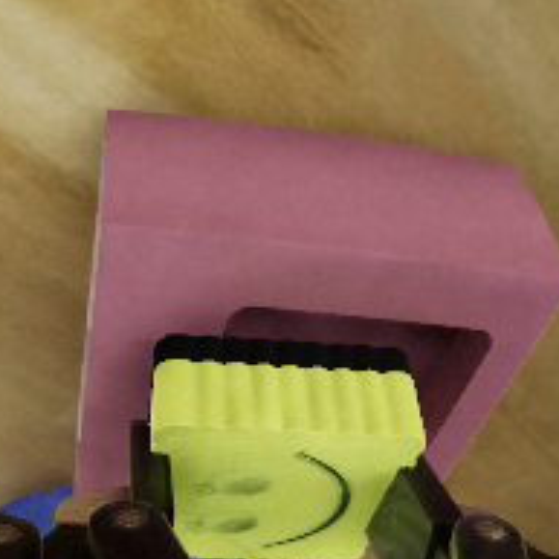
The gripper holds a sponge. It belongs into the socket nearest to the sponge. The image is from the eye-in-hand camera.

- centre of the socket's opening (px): [332, 408]
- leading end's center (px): [266, 417]
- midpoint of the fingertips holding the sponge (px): [266, 467]
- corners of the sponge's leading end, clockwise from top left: [155, 330], [413, 346], [349, 485], [141, 476]
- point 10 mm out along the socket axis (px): [338, 446]
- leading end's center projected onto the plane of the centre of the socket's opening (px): [265, 412]
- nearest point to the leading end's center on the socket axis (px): [333, 413]
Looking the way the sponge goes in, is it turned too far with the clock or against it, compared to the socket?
Against it
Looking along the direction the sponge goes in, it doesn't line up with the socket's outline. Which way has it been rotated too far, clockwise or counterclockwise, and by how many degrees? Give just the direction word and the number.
counterclockwise 4
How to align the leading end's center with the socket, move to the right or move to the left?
right
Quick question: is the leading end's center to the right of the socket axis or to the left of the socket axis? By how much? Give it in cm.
1.4 cm left
